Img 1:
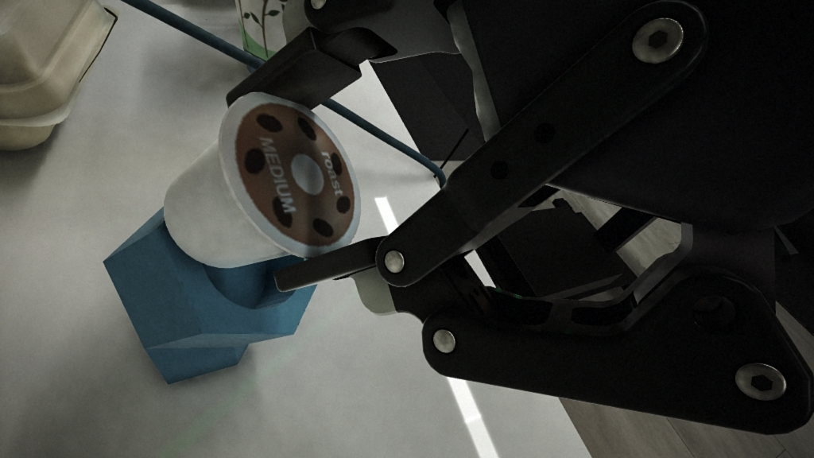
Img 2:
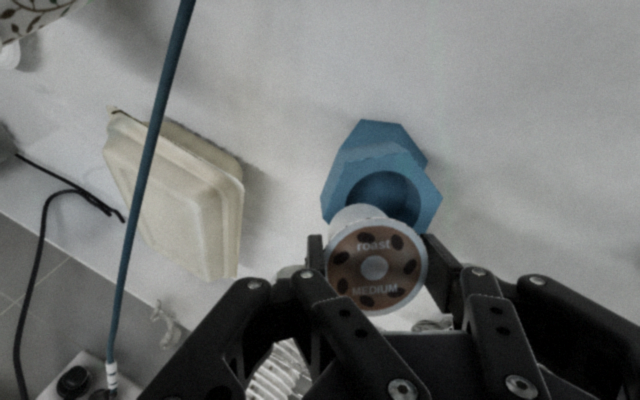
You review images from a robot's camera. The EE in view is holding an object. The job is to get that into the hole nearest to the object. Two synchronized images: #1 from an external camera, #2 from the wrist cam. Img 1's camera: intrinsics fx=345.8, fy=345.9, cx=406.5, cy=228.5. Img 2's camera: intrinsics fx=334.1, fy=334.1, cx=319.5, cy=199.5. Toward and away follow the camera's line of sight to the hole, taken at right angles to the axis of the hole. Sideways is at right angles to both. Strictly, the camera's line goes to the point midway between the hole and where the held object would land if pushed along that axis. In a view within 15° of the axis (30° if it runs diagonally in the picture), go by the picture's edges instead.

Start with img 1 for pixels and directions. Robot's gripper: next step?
Move the object 17.4 mm toward the bottom of the picture and 9.5 mm to the far side. Then guide it straight in.
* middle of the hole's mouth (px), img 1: (258, 252)
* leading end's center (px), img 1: (219, 218)
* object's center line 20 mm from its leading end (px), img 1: (254, 200)
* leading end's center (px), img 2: (358, 232)
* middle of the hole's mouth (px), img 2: (383, 208)
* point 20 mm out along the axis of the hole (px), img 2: (391, 221)
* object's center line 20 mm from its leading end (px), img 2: (364, 247)
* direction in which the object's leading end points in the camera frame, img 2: [-0.05, -0.30, 0.95]
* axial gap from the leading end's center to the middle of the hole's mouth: 2.6 mm
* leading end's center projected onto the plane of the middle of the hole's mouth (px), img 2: (358, 230)
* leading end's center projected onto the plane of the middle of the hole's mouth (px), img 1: (215, 220)
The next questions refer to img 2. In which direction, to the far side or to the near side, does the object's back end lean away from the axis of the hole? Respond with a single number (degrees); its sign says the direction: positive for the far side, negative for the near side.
0
